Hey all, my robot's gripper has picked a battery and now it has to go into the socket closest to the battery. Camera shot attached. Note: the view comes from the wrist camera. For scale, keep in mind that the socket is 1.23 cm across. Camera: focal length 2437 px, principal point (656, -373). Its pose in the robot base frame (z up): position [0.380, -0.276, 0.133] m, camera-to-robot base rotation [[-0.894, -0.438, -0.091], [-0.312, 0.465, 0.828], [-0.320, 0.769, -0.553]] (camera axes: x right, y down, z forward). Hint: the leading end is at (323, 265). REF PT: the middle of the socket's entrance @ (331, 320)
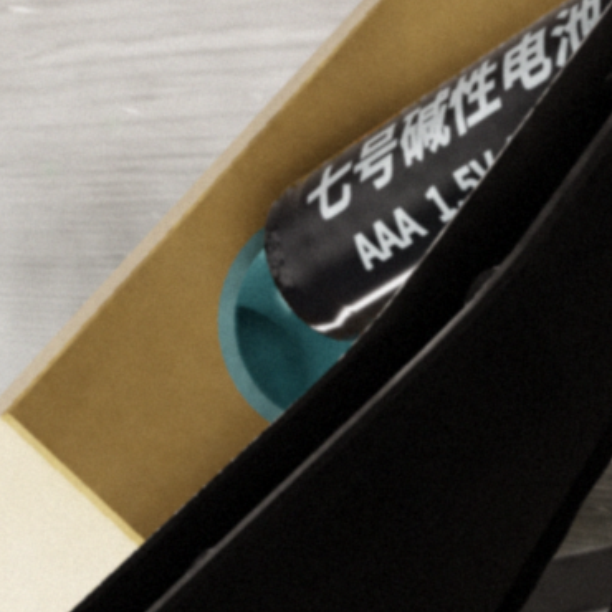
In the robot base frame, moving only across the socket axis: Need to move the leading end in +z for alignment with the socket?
Yes
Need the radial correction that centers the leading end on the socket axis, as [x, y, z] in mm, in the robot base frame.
[-2.4, 0.2, 1.9]
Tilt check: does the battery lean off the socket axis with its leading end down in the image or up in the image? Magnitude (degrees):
15.2 deg down
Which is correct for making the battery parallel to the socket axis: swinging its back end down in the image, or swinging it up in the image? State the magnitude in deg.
15.2 deg down
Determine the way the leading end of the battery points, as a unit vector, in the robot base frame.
[0.36, 0.85, 0.38]
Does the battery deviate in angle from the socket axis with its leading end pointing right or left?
Left
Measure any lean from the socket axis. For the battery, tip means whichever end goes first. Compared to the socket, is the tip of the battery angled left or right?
Left.
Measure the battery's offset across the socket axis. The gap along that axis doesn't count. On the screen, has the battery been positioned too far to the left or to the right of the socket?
It has been positioned too far to the left.
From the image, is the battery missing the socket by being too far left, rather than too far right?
Yes
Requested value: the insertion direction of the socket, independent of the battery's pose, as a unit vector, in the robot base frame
[0.09, 1.00, 0.00]
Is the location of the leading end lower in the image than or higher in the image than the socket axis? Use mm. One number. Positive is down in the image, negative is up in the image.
-2.6
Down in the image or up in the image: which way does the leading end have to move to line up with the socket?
Down
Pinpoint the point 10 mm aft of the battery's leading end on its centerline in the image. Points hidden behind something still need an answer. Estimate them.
(432, 196)
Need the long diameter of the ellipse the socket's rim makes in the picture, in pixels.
203
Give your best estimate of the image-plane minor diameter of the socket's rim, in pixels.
190
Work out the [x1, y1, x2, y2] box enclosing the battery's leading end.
[256, 186, 387, 347]
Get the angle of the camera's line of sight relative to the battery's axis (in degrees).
48.0
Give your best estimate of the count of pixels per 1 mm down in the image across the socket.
16.5
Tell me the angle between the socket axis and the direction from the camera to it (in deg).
19.4
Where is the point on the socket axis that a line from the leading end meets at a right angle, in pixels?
(346, 311)
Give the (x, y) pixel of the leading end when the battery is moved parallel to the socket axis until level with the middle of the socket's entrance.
(309, 275)
